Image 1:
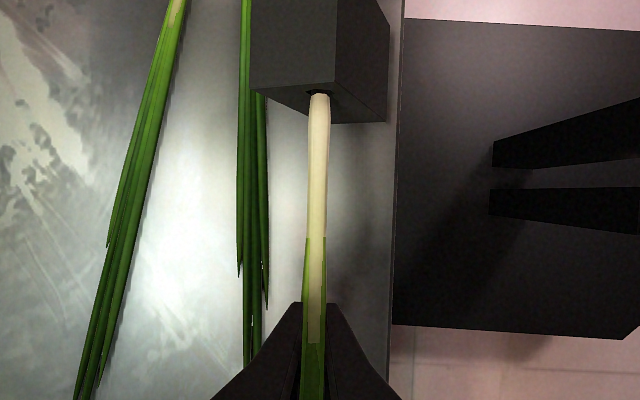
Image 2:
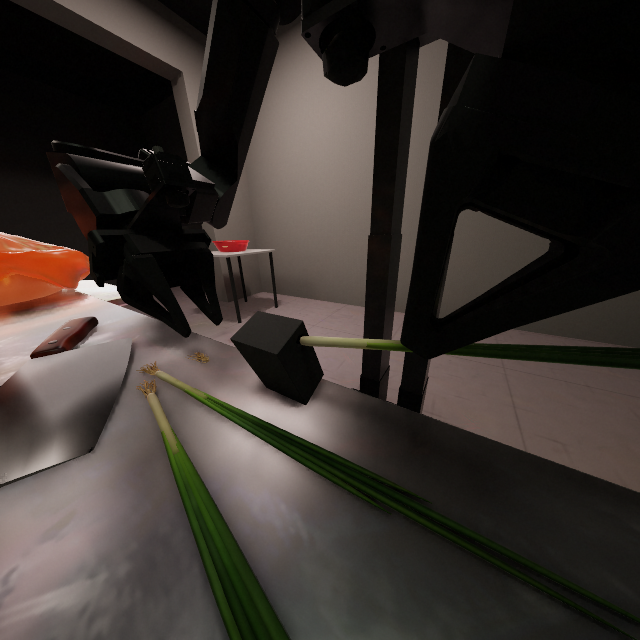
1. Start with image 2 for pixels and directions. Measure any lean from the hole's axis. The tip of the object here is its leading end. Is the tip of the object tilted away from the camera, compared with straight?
Yes

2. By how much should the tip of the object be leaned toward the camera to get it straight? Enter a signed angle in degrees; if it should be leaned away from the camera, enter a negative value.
5°

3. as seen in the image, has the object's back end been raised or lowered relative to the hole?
it's been raised.
